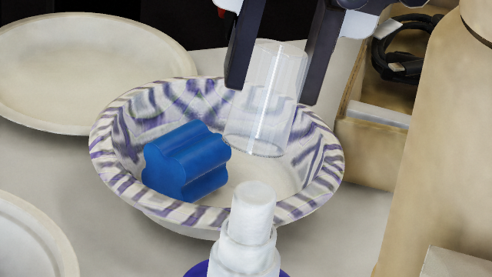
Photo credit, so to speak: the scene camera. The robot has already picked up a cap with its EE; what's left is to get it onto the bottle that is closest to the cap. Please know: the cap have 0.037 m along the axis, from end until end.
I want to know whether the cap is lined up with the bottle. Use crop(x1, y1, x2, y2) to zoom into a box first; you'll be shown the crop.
crop(90, 0, 340, 250)
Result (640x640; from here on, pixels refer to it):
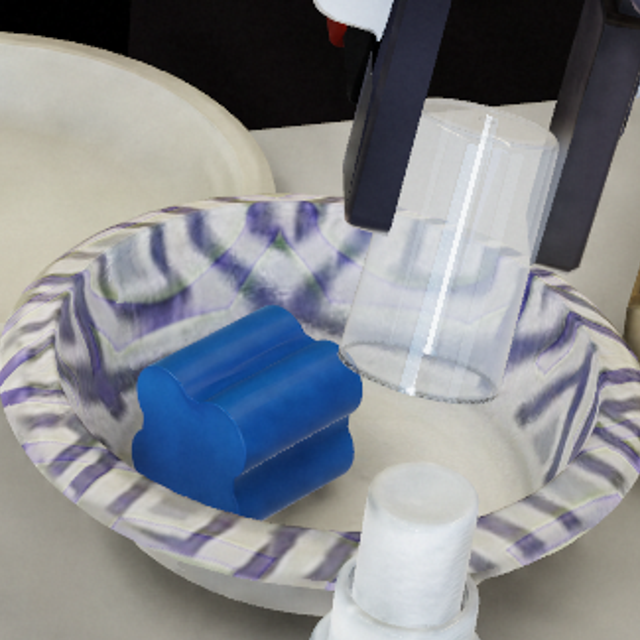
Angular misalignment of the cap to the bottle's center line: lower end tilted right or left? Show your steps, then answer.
Lower end at (418,373)
30 mm back along its center line: (473,168)
If it were straight, that would be at (442,191)
The difference has a component of 27.9 px right
At about 7.42 px/mm, that's 27.9 / 7.42 = 3.8 mm
Its tail end leans asin(3.8 / 30) = 7° that way, so its lower end points left
Answer: left
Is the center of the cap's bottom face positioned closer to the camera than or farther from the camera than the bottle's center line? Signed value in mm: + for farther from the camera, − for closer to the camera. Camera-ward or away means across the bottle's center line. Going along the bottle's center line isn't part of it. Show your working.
Lower end at (418,373), bottle at (424,492)
Gap along the axis ≈ 23.3 mm
Pushed straight on, it lands at (400,504)
Its miss has a component of 15.5 px closer to the camera
Scale that way ≈ 4.26 px/mm
Offset = 15.5 / 4.26 = 3.6 mm
Answer: -3.6
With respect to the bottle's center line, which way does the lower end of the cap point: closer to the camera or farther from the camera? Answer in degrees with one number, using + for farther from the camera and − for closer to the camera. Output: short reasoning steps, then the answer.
If it were straight, the cap would be seen about 55° from end-on
It's seen about 74° from end-on
Its tail end leans 74 - 55 = 19° farther from the camera, so its lower end points closer to the camera
Answer: -19
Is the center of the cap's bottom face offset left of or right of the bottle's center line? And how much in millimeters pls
left, 3.1 mm
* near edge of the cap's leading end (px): (418,397)
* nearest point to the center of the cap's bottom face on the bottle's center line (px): (442,361)
